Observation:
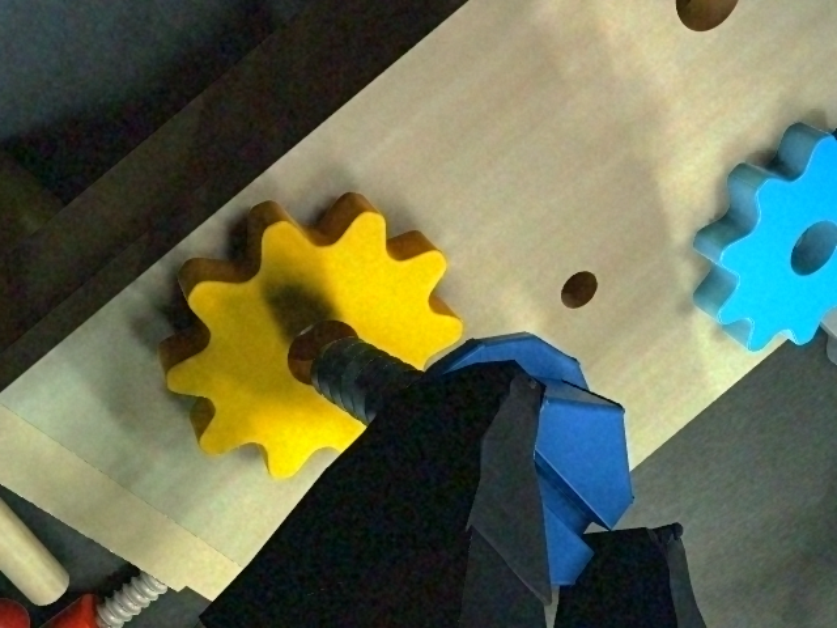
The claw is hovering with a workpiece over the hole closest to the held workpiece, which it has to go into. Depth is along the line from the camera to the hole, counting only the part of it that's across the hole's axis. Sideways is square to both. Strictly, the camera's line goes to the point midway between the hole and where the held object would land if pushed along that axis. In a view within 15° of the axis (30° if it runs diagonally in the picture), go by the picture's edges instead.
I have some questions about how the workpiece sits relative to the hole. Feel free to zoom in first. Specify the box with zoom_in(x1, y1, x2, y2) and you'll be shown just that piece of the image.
zoom_in(210, 270, 430, 490)
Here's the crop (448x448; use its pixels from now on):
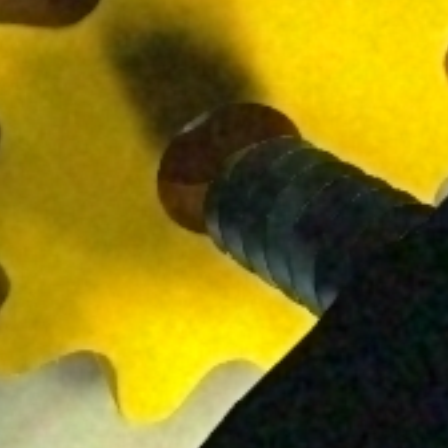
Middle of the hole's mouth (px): [232, 171]
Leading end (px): [258, 201]
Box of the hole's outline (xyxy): [157, 104, 305, 235]
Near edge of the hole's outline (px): [198, 117]
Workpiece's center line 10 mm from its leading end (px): [316, 235]
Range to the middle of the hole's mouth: 15.7 cm
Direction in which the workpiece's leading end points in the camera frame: [-0.53, -0.22, 0.82]
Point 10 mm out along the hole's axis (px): [271, 232]
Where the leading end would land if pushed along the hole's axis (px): [239, 170]
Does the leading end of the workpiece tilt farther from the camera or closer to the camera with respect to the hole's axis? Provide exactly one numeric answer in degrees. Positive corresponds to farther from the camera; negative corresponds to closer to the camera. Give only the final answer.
9
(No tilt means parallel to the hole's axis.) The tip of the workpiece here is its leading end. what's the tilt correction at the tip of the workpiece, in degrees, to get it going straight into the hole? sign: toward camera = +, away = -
+9°
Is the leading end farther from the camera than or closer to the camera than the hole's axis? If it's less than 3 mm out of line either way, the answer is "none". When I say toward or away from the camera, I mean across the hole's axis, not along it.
none
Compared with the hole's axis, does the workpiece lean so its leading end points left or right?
Left
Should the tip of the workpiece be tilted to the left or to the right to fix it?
The tip should be tilted to the right.
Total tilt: 16°
